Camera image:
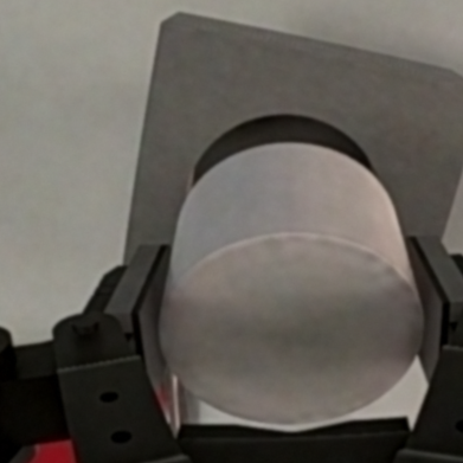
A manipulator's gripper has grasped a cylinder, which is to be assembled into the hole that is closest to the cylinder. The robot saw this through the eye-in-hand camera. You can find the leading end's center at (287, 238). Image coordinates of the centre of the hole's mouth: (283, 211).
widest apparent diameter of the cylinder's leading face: 219 px
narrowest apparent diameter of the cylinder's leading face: 178 px
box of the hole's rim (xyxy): [184, 113, 382, 298]
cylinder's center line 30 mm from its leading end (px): (290, 320)
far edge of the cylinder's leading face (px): (292, 319)
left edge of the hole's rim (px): (185, 216)
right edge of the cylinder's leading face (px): (396, 231)
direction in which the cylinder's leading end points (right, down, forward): [0.00, -0.45, 0.90]

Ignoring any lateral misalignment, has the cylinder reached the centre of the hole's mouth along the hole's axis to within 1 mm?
no
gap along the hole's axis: 34 mm
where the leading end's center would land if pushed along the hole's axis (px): (284, 191)
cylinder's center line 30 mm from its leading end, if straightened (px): (291, 296)

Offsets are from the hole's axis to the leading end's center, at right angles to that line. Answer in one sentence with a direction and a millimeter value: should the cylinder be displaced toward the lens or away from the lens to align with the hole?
It should be displaced 6 mm away from the lens.

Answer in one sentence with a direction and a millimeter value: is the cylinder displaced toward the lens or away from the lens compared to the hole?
It is displaced 6 mm toward the lens.

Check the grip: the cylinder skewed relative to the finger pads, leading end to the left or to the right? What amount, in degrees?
left, 0.4°

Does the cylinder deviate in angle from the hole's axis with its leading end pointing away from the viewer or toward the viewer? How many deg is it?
toward, 11.9°

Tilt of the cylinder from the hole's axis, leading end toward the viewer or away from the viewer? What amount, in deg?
toward, 11.9°
